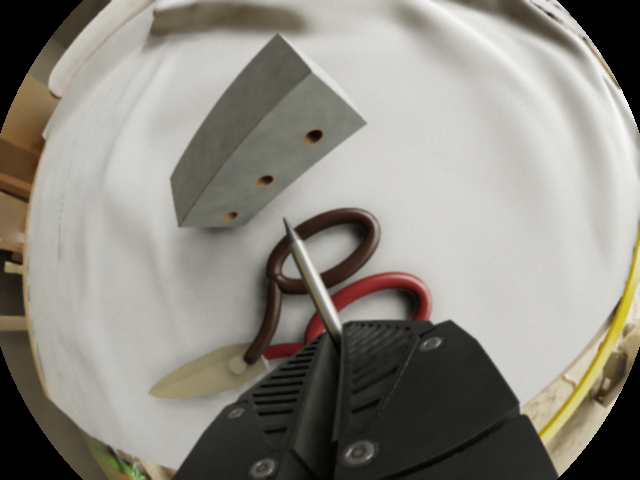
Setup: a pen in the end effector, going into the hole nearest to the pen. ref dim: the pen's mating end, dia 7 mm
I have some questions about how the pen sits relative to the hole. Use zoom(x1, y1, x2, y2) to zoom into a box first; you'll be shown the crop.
zoom(230, 140, 380, 290)
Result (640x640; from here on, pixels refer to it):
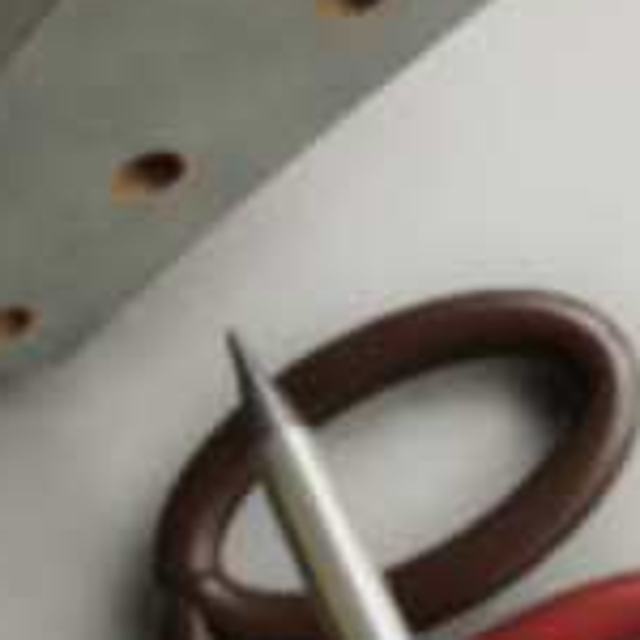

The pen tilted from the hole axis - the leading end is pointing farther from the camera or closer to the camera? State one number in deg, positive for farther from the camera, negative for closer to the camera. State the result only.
+3.0

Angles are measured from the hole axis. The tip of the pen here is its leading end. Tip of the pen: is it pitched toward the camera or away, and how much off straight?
Away, 3.0°

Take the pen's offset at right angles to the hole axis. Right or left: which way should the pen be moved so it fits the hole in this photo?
left

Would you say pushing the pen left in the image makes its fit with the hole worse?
No

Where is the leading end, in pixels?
(229, 328)

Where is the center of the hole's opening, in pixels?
(148, 175)

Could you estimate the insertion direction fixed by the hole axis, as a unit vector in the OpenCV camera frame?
[-0.41, -0.89, 0.21]

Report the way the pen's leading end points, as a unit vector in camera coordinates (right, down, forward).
[-0.42, -0.87, 0.26]

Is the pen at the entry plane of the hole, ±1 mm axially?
no

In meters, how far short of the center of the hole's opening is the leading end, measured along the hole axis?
0.0214 m

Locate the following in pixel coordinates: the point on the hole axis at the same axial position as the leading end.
(213, 335)
